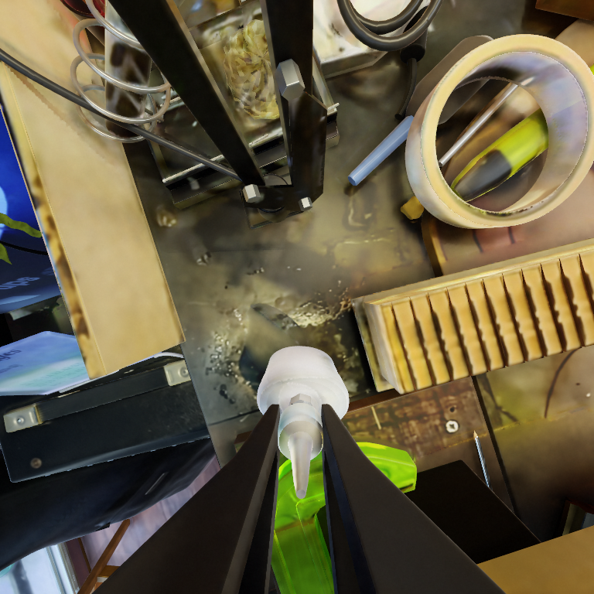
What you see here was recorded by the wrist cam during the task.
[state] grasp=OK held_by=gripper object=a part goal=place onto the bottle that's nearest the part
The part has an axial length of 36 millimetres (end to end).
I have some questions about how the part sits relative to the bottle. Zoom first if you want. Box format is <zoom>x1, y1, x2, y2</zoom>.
<zoom>230, 350, 380, 500</zoom>
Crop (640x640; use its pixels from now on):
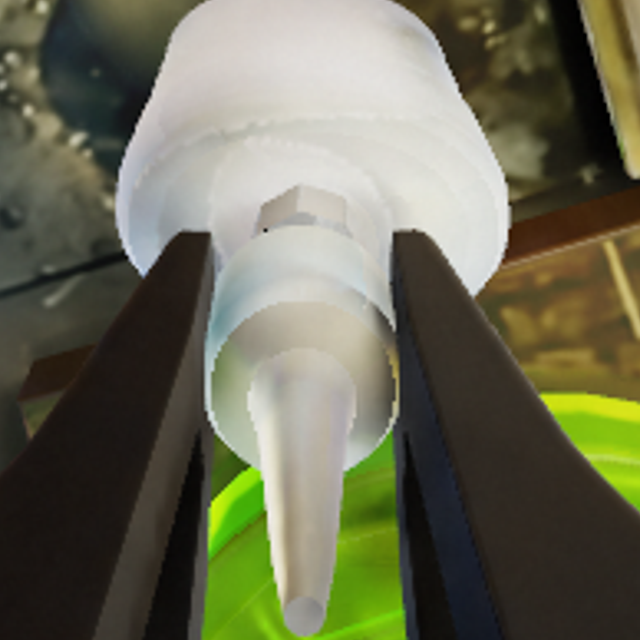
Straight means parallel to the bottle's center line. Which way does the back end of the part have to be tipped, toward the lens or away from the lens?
Toward the lens
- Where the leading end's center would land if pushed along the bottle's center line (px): (302, 246)
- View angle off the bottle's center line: 23 deg
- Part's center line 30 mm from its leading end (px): (303, 554)
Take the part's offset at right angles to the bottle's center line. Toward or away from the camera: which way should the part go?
Away from the camera
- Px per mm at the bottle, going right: 10.0
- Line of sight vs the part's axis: 27 deg
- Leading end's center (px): (302, 317)
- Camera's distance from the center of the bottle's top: 13.2 cm
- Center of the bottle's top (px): (307, 273)
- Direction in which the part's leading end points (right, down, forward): [0.01, -0.05, 1.00]
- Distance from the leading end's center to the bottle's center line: 2.7 mm
